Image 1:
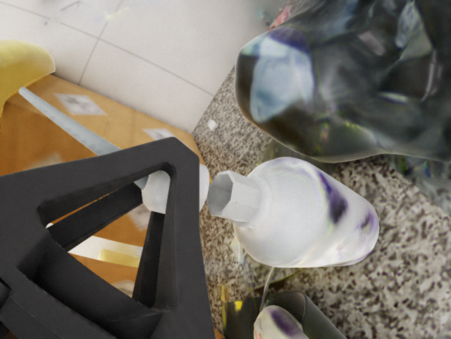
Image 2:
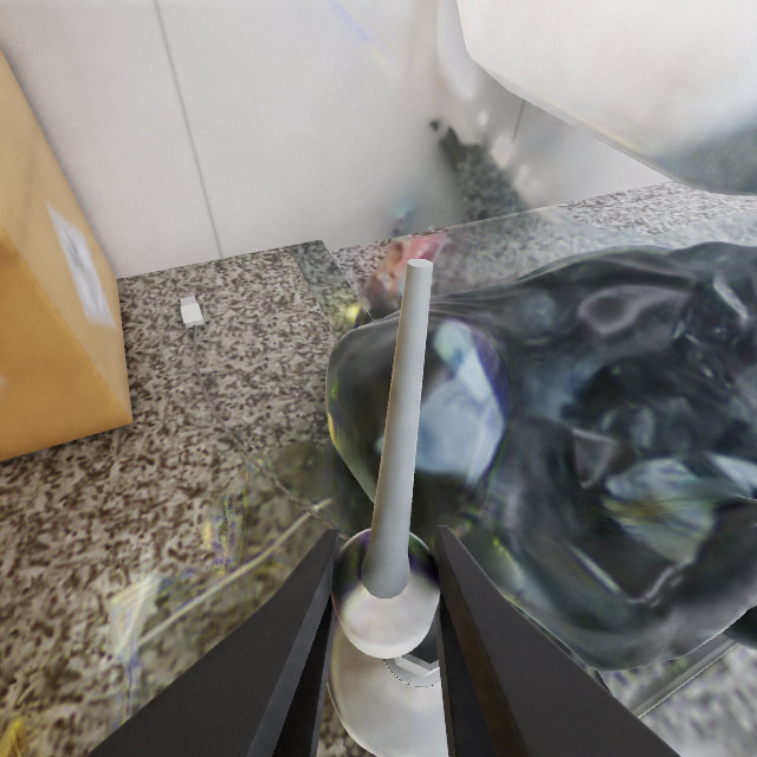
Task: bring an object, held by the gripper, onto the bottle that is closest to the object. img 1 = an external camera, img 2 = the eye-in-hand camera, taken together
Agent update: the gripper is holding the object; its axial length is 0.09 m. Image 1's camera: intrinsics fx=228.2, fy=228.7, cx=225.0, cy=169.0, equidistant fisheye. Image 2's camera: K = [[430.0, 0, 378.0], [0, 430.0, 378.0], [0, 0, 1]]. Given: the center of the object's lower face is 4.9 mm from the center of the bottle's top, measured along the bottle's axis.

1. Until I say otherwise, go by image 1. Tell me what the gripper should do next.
Tilt the object's back end 3.7 degrees toward the camera, pivoting on its leading end. Move the object 0.27 cm up in the image and 1.18 cm toward the camera. Then guide it straight on.
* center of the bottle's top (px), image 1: [219, 192]
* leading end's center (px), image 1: [195, 191]
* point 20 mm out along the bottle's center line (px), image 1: [176, 178]
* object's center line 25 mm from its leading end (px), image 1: [141, 176]
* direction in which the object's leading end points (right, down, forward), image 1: [0.82, 0.29, 0.49]
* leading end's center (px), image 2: [385, 601]
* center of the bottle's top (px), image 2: [427, 625]
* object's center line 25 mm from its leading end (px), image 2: [385, 570]
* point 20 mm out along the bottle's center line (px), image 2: [439, 606]
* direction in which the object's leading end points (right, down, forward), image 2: [0.01, 0.66, 0.75]
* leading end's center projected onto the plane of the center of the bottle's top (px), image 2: [384, 605]
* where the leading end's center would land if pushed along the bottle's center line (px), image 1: [204, 194]
